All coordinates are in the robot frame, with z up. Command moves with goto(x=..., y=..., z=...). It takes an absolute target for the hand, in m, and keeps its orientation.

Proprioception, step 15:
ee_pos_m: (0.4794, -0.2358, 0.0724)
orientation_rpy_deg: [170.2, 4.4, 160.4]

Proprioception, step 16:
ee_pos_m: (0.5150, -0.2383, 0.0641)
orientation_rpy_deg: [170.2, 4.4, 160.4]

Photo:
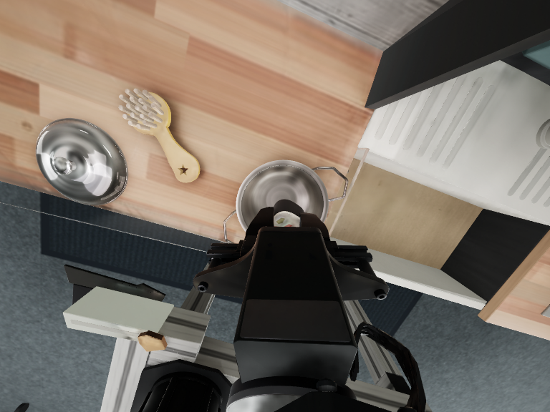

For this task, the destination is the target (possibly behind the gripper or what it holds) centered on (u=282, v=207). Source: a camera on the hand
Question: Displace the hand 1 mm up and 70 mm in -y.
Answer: goto(x=0.5150, y=-0.3083, z=0.0651)
